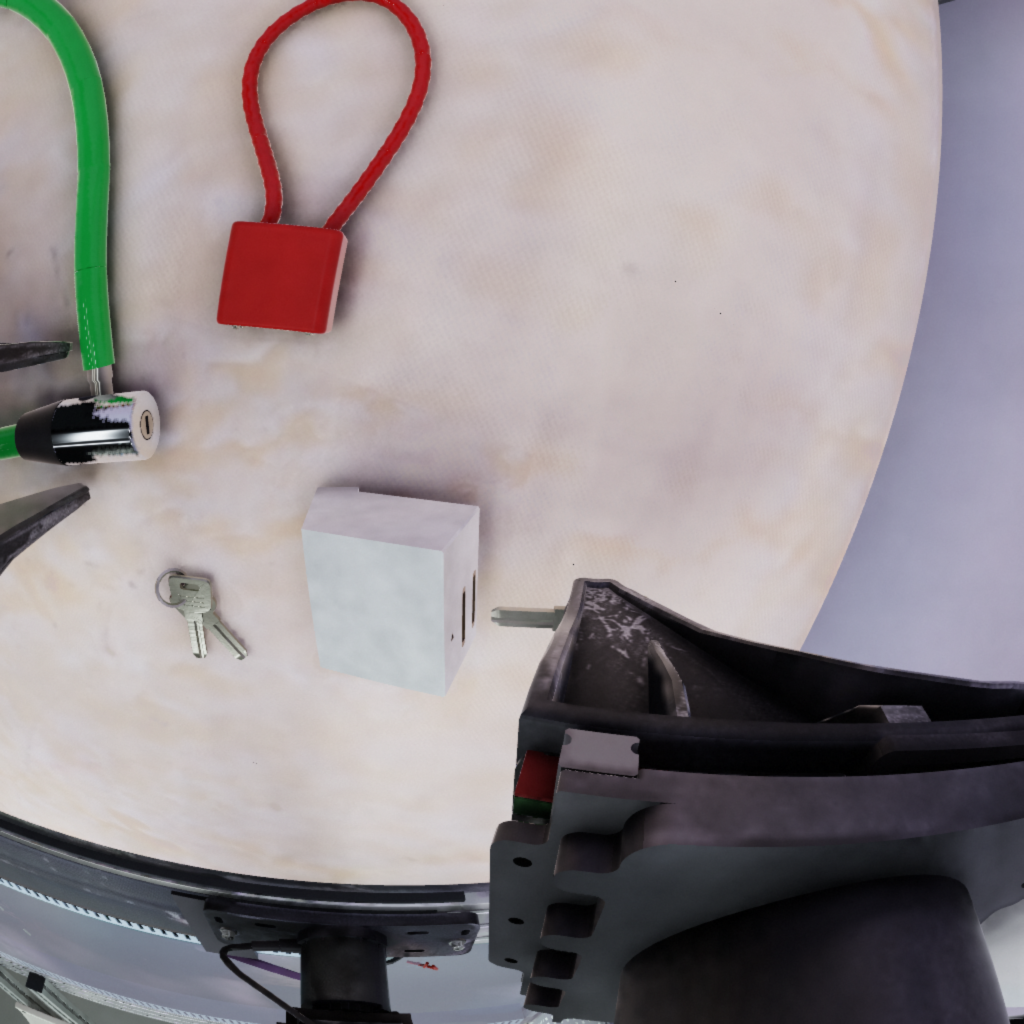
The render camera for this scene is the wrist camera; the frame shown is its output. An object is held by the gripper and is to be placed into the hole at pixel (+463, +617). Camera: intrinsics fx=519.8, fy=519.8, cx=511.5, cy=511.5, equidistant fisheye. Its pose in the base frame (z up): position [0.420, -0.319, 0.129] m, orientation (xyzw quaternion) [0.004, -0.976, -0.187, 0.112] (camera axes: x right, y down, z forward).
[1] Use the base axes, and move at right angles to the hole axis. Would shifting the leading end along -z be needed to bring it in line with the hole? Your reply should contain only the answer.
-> Yes
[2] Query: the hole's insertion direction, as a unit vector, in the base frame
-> [0.91, 0.00, -0.41]
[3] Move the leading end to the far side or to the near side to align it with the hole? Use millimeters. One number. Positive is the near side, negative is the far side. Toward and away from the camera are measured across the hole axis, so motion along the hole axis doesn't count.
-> -8.0
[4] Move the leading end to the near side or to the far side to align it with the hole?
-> Far side
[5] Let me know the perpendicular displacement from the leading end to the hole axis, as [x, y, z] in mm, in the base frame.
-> [-2.3, 6.0, -5.1]
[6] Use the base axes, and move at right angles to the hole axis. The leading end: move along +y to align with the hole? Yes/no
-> Yes
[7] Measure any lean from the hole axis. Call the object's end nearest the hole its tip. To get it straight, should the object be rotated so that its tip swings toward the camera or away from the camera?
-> Away from the camera
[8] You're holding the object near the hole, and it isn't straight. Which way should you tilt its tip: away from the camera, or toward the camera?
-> away
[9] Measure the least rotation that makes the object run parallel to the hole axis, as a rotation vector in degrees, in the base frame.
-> [0, 11, 0]
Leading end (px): [491, 615]
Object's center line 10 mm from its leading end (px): [525, 617]
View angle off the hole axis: 76°
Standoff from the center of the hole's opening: 10.1 mm
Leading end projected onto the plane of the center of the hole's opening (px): [458, 610]
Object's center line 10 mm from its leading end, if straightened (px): [524, 621]
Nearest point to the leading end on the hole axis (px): [495, 622]
